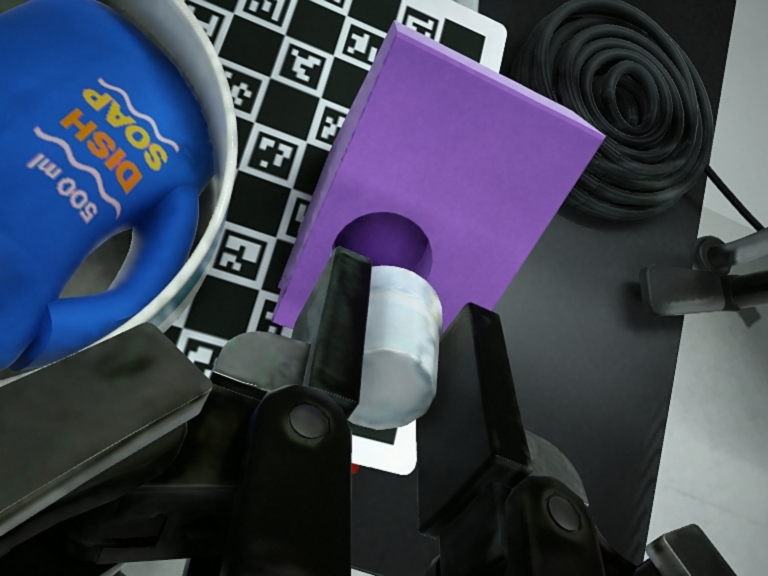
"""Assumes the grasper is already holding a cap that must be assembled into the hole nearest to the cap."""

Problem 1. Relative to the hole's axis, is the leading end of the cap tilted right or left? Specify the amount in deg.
right, 1°
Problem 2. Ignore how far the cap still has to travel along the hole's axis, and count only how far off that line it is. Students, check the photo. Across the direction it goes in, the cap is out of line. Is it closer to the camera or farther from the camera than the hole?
Closer
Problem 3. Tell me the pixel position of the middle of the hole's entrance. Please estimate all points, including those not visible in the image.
[381, 260]
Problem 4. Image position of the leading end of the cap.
[383, 315]
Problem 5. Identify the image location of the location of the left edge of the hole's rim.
[329, 261]
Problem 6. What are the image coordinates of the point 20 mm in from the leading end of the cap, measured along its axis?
[382, 377]
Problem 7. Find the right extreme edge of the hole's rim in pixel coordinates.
[433, 259]
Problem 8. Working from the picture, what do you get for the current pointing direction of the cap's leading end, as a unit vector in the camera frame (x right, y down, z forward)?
[0.00, -0.51, 0.86]
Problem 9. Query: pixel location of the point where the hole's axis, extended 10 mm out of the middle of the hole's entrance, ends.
[381, 278]
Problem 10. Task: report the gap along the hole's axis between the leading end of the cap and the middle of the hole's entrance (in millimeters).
33 mm
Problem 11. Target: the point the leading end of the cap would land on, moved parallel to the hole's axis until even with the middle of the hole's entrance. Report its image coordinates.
[382, 248]
